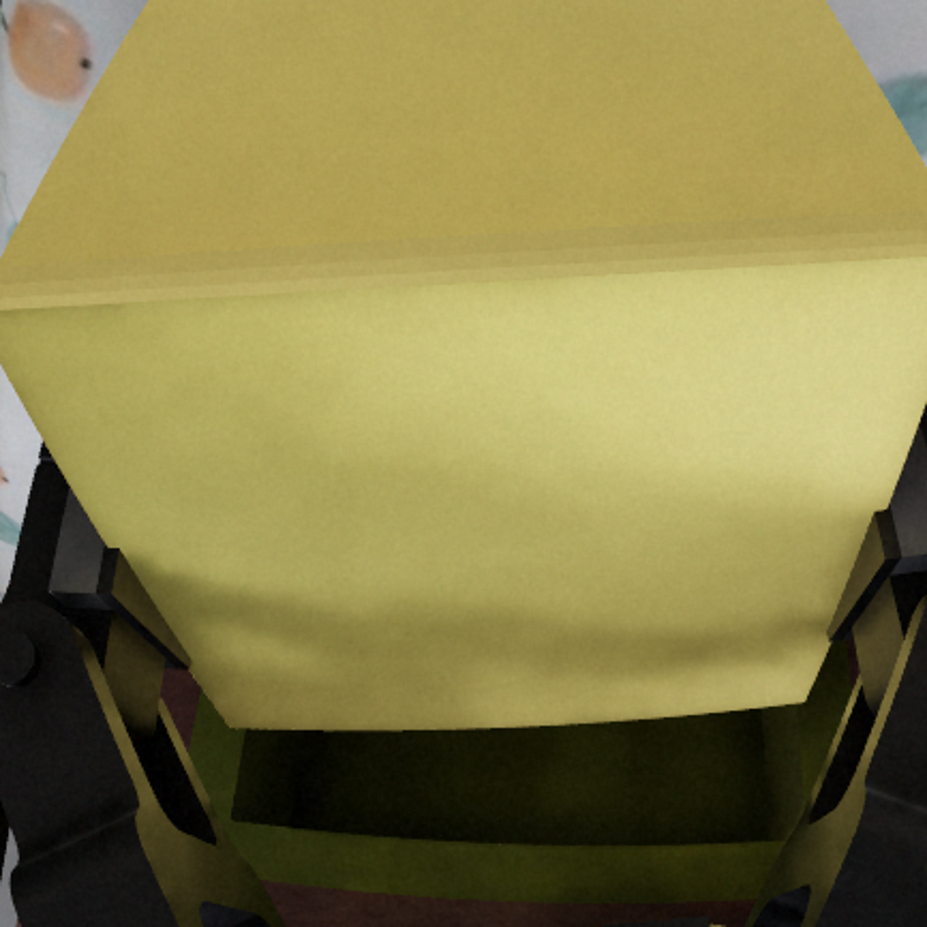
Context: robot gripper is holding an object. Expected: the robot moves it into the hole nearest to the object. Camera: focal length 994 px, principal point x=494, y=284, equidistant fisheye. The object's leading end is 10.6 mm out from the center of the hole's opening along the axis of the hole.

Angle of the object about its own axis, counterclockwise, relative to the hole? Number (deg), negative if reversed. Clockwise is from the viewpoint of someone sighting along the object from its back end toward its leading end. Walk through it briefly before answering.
Across its leading end, its midline runs from x=263, y=508 to x=757, y=480
Matched to the hole, that would run from x=267, y=493 to x=760, y=496
So it's rolled about 4° counterclockwise
Answer: +4

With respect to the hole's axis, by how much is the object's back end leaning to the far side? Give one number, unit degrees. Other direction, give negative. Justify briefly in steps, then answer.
Leading end at x=508, y=499
50 mm back along its center line: x=477, y=212
If it were straight, that would be at x=473, y=250
The difference has a component of 39.2 px to the far side
At about 6.96 px/mm, that's 39.2 / 6.96 = 5.6 mm
Its back end leans asin(5.6 / 50) = 6° that way, so its leading end points to the near side
Answer: +6

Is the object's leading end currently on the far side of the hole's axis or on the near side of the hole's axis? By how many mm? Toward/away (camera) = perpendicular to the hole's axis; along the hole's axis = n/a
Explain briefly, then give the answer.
Leading end at x=508, y=499, hole at x=524, y=589
Gap along the axis ≈ 10.6 mm
Pushed straight in, it lands at x=513, y=533
Its miss has a component of 56.7 px to the far side
Scale that way ≈ 6.11 px/mm
Offset = 56.7 / 6.11 = 9.3 mm
Answer: 9.3 mm to the far side

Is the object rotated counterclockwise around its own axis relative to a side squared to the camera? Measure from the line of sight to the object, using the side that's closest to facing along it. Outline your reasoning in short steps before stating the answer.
Across its leading end, its midline runs from x=263, y=508 to x=757, y=480
Square to the camera, that would run from x=262, y=521 to x=754, y=468
So it's rolled about 4° clockwise
Answer: No

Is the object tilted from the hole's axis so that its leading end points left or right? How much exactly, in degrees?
1° left

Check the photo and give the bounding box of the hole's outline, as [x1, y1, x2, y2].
[229, 378, 805, 838]

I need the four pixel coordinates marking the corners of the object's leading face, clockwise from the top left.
x=293, y=339, x=717, y=313, x=804, y=703, x=230, y=729
